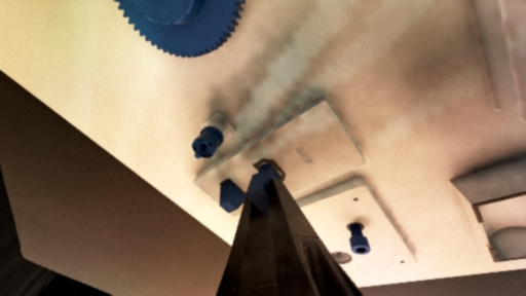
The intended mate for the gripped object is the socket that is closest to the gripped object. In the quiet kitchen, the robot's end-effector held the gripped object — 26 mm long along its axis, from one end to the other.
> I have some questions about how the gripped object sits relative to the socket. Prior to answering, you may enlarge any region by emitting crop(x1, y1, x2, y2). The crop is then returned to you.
crop(220, 110, 330, 220)
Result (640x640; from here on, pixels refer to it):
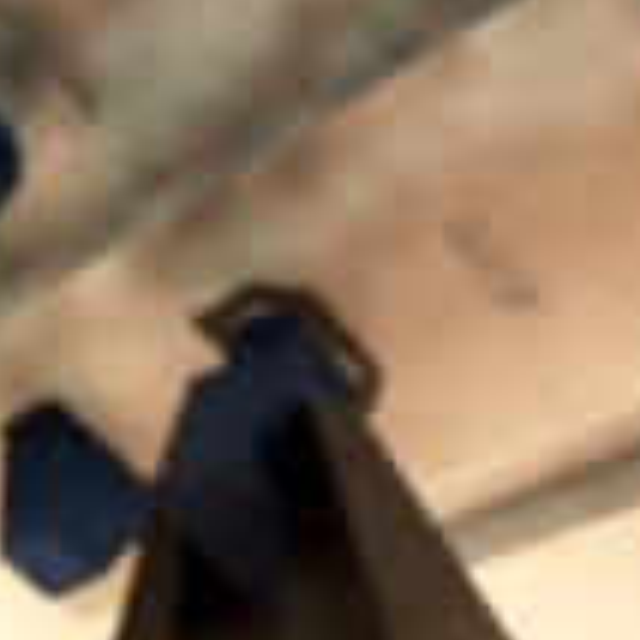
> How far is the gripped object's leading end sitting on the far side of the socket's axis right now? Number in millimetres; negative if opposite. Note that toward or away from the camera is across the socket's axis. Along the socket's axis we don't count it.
-2.4
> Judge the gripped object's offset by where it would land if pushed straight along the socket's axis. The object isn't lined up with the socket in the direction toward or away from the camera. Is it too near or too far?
Too near
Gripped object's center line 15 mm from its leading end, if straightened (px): (285, 458)
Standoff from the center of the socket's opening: 3.3 mm
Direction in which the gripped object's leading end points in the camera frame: [0.21, -0.56, 0.80]
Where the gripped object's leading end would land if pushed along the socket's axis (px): (307, 345)
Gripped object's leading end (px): (303, 363)
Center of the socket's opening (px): (298, 359)
